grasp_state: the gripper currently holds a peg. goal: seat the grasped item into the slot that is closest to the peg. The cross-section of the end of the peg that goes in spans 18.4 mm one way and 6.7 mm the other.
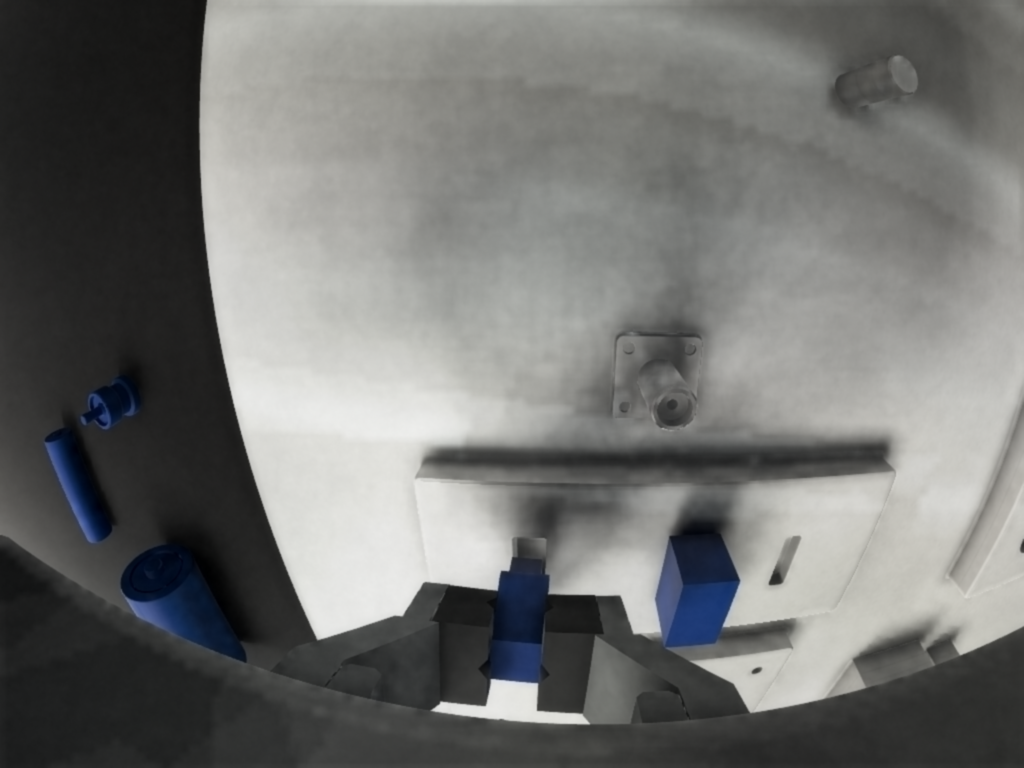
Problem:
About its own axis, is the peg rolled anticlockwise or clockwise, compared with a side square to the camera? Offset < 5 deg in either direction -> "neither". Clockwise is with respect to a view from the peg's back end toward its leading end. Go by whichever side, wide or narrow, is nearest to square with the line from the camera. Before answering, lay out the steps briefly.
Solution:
Across its leading end, its midline runs from x=509, y=592 to x=539, y=594
Square to the camera, that would run from x=509, y=591 to x=538, y=594
So it's rolled about 1° anticlockwise
Final answer: neither
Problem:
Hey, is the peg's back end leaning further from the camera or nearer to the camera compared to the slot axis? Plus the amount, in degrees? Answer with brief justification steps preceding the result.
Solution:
Leading end at x=524, y=593
20 mm back along its center line: x=517, y=645
If it were straight, that would be at x=516, y=664
The difference has a component of 15.6 px nearer to the camera
At about 2.83 px/mm, that's 15.6 / 2.83 = 5.5 mm
Its back end leans asin(5.5 / 20) = 16° that way, so its leading end points further from the camera
Final answer: 16 deg nearer
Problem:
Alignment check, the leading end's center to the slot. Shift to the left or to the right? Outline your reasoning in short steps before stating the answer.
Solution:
Leading end at x=524, y=593, slot at x=529, y=569
Gap along the axis ≈ 5.6 mm
Pushed straight in, it lands at x=525, y=576
Its miss has a component of 2.9 px to the left
Scale that way ≈ 4.28 px/mm
Offset = 2.9 / 4.28 = 0.7 mm
Final answer: right
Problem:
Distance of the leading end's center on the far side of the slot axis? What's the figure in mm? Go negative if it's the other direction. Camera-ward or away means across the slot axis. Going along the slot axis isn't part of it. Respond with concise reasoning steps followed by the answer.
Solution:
Leading end at x=524, y=593, slot at x=529, y=569
Gap along the axis ≈ 5.6 mm
Pushed straight in, it lands at x=525, y=576
Its miss has a component of 7.4 px further from the camera
Scale that way ≈ 2.96 px/mm
Offset = 7.4 / 2.96 = 2.5 mm
Final answer: 2.5
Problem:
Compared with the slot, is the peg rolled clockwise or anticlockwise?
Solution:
clockwise
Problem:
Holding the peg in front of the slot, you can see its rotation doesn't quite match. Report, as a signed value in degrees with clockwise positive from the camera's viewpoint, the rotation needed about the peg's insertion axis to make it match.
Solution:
-4 degrees
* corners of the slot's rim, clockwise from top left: x=512, y=537, x=546, y=538, x=545, y=597, x=514, y=596
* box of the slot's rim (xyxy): [512, 537, 546, 597]
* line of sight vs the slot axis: 44 deg
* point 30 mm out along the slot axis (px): x=519, y=676
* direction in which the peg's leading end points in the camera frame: [0.08, -0.09, 0.99]
